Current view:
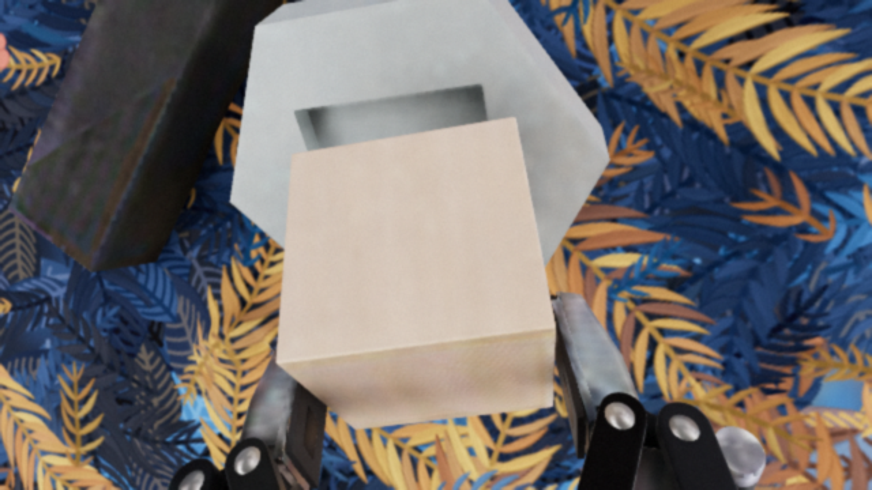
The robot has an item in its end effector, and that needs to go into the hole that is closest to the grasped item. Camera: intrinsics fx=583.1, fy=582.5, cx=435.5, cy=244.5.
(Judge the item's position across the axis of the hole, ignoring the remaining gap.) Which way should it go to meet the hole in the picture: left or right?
Left
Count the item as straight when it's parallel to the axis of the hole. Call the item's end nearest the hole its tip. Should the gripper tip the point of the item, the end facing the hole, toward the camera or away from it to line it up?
Away from it
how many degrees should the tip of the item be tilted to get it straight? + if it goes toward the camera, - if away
-19°
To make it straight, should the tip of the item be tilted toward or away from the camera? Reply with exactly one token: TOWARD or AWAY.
AWAY
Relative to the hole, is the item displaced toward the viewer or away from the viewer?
Toward the viewer
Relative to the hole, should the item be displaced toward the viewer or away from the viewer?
Away from the viewer
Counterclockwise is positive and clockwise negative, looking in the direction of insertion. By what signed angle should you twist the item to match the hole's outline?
+2°
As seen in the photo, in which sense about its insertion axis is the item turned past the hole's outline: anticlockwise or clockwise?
clockwise
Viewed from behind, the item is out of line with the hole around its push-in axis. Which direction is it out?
Clockwise
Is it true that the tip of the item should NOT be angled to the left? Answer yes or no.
yes
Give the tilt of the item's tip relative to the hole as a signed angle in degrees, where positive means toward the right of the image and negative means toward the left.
-16°
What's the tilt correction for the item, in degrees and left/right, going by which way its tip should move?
16° right
